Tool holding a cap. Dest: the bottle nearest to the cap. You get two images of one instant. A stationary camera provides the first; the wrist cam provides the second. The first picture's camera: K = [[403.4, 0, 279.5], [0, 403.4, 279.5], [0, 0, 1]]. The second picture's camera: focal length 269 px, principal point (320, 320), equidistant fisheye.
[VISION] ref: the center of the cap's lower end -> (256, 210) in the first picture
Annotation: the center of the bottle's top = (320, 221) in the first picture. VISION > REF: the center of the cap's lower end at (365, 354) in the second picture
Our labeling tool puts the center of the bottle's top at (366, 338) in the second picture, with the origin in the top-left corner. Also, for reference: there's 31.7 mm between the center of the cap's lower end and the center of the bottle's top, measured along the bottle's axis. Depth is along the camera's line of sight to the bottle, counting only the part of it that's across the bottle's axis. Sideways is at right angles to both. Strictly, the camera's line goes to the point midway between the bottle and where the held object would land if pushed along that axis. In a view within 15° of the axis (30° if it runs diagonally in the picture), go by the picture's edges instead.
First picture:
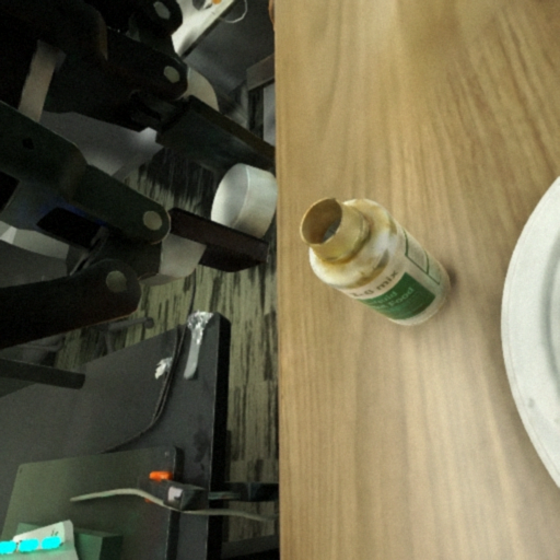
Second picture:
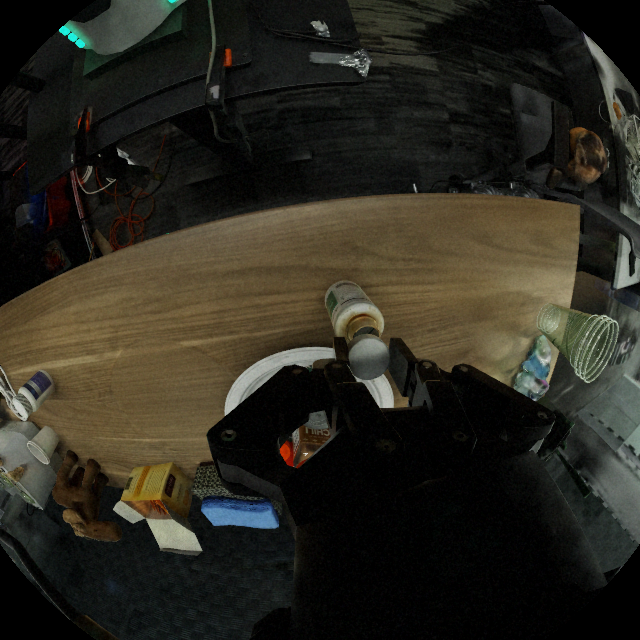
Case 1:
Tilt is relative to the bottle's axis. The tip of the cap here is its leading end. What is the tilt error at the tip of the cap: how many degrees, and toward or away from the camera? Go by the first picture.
8.8° toward the camera
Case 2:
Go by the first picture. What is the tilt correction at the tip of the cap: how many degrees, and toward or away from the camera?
8.8° away from the camera
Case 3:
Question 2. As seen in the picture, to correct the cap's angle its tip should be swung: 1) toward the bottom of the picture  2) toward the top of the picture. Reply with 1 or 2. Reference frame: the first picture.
1
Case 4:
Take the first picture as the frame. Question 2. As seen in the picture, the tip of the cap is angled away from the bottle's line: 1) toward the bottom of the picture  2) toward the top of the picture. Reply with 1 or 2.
2
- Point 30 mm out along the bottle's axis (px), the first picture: (272, 185)
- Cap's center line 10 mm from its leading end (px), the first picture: (231, 201)
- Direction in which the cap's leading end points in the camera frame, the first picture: [0.82, 0.21, 0.53]
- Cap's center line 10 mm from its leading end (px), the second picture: (368, 359)
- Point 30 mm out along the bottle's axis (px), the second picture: (378, 359)
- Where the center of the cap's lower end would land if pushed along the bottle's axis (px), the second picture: (354, 333)
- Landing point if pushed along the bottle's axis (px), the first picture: (309, 244)
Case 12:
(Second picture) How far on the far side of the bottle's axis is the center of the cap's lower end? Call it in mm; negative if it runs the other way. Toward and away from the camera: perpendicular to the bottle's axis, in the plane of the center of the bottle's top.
-9
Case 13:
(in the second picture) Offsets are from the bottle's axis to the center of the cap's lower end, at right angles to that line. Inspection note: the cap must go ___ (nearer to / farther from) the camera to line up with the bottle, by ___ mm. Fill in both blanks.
Farther from, 9 mm
